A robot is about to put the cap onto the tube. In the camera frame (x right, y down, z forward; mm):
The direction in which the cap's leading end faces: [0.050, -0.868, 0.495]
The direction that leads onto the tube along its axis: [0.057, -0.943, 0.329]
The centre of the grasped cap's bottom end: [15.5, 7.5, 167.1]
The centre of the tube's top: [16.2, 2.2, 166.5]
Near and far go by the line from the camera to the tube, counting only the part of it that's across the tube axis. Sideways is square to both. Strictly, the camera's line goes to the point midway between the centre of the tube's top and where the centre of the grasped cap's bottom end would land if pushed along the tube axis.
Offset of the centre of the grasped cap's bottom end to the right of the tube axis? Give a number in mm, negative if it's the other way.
-0.6
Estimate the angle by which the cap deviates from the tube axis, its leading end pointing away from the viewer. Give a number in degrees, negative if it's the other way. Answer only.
+10
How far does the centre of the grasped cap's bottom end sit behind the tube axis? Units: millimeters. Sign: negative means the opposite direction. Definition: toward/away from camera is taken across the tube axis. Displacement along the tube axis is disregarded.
+2.2
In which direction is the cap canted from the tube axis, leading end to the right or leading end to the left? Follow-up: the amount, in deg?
left, 1°
